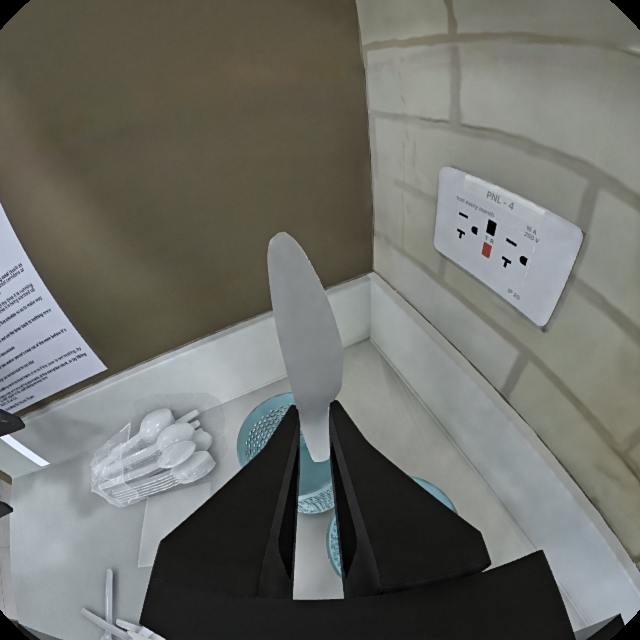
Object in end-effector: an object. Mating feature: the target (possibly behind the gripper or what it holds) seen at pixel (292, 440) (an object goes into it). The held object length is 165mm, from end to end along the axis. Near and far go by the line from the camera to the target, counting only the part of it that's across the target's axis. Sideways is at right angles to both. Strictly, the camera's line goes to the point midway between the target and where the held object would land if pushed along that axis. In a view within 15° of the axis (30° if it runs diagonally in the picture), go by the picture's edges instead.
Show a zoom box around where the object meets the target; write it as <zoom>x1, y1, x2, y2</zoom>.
<zoom>100, 300, 440, 640</zoom>
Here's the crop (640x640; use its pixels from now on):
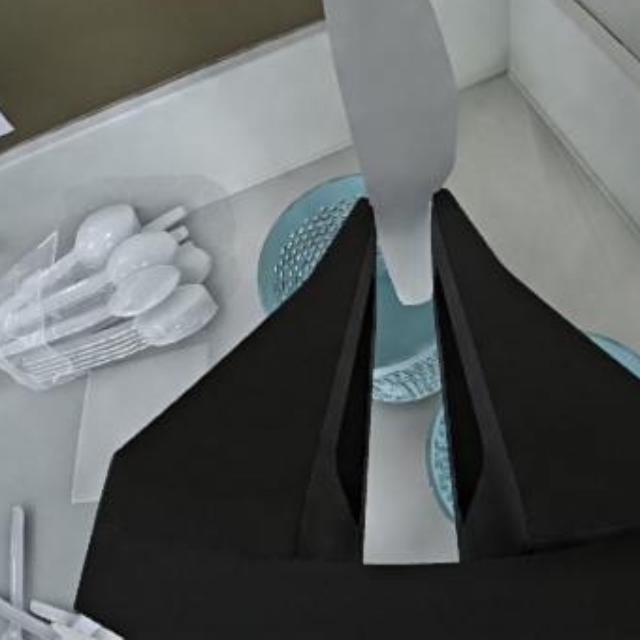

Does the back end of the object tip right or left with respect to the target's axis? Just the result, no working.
Right

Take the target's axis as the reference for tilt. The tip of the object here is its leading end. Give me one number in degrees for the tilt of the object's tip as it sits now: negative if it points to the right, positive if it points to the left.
+2°

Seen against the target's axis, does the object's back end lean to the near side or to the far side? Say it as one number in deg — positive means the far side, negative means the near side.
-8

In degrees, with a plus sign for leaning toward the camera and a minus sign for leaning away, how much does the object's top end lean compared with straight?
+8°

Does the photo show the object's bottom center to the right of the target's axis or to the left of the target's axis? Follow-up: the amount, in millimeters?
13 mm right

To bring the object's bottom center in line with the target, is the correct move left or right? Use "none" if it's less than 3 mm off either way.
Left

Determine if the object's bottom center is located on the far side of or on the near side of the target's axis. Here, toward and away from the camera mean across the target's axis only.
Near side

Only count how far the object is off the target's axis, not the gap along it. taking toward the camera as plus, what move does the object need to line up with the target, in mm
-35 mm
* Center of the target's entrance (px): (361,263)
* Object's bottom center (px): (416,301)
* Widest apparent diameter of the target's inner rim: 209 px
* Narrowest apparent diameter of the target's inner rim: 186 px
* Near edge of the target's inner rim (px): (402,357)
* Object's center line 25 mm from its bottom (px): (414,283)
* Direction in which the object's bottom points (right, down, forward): [0.03, 0.63, 0.77]
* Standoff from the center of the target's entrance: 28 mm
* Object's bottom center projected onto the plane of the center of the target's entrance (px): (424,324)
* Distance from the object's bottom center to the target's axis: 37 mm
